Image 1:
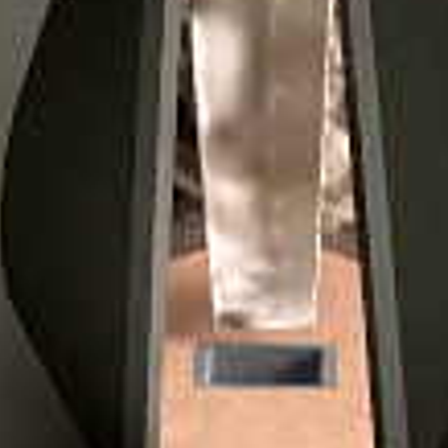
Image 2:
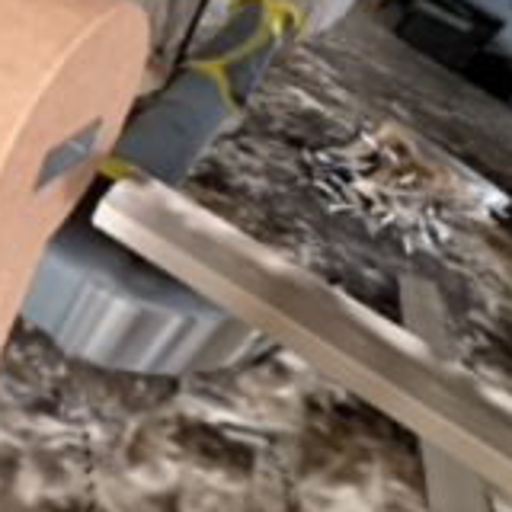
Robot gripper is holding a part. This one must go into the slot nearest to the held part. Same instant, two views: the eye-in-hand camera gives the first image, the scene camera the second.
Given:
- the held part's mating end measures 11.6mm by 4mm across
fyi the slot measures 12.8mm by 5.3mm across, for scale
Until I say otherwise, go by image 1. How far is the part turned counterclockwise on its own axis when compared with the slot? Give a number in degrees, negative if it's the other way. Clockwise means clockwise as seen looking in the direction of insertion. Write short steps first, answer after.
Across its leading end, its midline runs from [213, 318] to [314, 316]
Matched to the slot, that would run from [213, 317] to [314, 317]
So it's rolled about 1° counterclockwise
Answer: 1
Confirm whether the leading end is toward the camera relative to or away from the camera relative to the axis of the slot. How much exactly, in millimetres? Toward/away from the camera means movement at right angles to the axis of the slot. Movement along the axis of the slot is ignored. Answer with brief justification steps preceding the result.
Image 1: leading end at [263, 317], slot at [265, 365]
Image 2: leading end at [109, 191], slot at [69, 153]
Let g be the gap along the axis, d the offset away from image 1's camera, and s the offset to the right in image 1
s ≈ -0.2 mm
In image 1 it looks 5.3 mm out along the axis: 0.56 g + 0.83 d = 5.3
In image 2 it looks 7.0 mm out along the axis: 0.96 g + 0.15 d - 0.25 s = 7.0
Solving: g = 7.0 mm, d = 1.7 mm
Answer: away, 1.7 mm
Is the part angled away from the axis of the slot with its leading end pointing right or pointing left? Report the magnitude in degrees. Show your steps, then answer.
Leading end at [263, 317]
30 mm back along its center line: [260, 120]
If it were straight, that would be at [267, 122]
The difference has a component of 6.5 px left
At about 11.06 px/mm, that's 6.5 / 11.06 = 0.6 mm
Its rear end leans asin(0.6 / 30) = 1° that way, so its leading end points right
Answer: right, 1 degree
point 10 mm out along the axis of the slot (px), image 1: [266, 313]
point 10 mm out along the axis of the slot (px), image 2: [132, 193]
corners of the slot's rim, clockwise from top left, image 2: [49, 152], [98, 121], [85, 154], [37, 188]
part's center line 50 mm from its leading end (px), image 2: [458, 409]
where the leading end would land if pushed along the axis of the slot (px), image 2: [65, 163]
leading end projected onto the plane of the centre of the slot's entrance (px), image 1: [263, 353]
